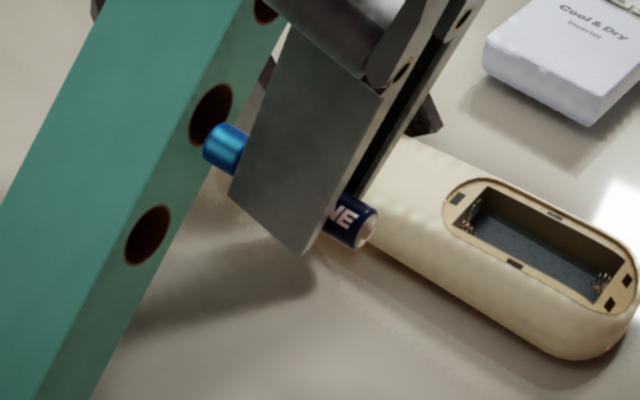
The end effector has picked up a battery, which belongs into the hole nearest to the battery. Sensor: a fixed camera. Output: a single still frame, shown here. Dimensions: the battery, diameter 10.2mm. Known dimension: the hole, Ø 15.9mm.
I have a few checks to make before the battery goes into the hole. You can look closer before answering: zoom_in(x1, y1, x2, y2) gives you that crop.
zoom_in(100, 50, 280, 230)
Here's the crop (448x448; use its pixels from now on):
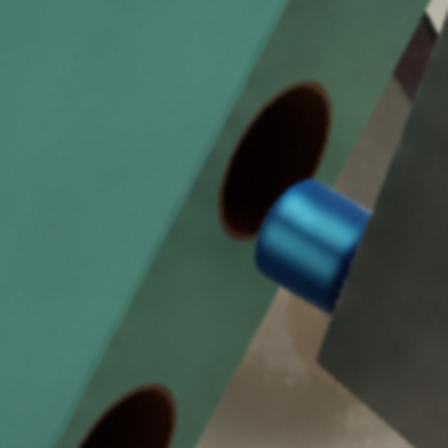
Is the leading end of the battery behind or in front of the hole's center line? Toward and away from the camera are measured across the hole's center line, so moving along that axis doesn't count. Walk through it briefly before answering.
Leading end at (285, 225), hole at (276, 161)
Gap along the axis ≈ 8.4 mm
Pushed straight in, it lands at (216, 185)
Its miss has a component of 39.9 px toward the viewer
Scale that way ≈ 5.01 px/mm
Offset = 39.9 / 5.01 = 8.0 mm
Answer: in front
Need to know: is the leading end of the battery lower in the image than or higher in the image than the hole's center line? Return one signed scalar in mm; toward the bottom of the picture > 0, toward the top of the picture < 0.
4.8
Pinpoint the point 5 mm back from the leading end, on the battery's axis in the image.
(326, 249)
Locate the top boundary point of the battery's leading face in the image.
(313, 177)
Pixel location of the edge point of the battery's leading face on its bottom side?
(257, 272)
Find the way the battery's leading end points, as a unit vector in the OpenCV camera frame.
[-0.80, -0.48, 0.36]
